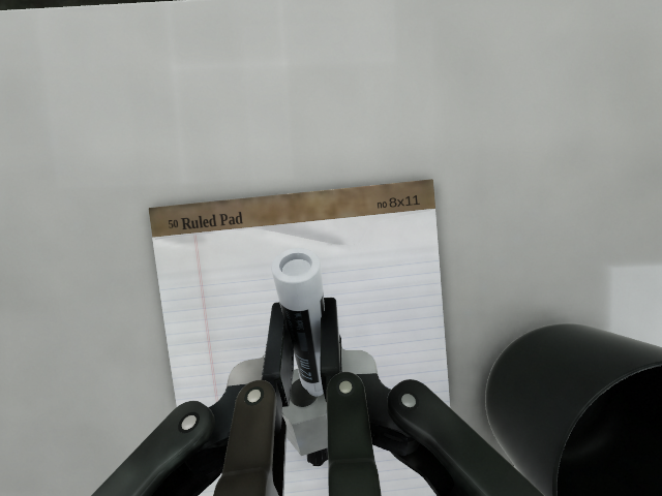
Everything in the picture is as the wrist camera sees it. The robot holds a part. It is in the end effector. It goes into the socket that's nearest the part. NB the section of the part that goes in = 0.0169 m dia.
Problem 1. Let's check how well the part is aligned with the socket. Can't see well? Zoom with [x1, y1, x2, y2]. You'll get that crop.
[260, 290, 390, 420]
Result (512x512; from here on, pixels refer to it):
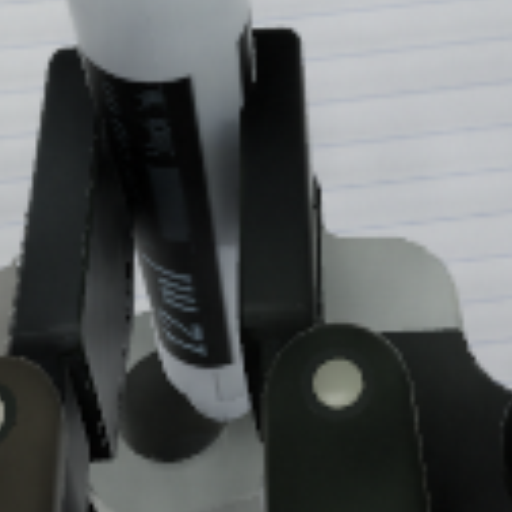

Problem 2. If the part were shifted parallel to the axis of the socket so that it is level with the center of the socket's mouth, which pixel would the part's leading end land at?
[226, 391]

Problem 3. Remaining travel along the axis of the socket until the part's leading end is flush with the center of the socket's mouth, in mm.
3.5 mm

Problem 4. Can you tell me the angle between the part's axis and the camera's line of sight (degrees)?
23

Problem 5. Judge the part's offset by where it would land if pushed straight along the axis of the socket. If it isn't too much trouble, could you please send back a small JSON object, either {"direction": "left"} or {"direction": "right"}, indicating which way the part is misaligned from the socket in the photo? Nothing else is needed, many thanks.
{"direction": "right"}

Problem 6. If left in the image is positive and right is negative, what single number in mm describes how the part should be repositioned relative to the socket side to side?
+8.3 mm

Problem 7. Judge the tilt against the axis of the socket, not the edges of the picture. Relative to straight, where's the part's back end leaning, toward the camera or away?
It's leaning toward the camera.

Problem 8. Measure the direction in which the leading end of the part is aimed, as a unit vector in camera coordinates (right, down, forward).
[0.04, 0.74, 0.67]

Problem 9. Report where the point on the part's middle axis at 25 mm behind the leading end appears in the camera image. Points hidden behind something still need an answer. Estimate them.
[211, 302]

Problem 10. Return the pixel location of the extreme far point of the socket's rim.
[164, 347]

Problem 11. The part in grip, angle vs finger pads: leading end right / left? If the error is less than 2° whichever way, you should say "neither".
neither
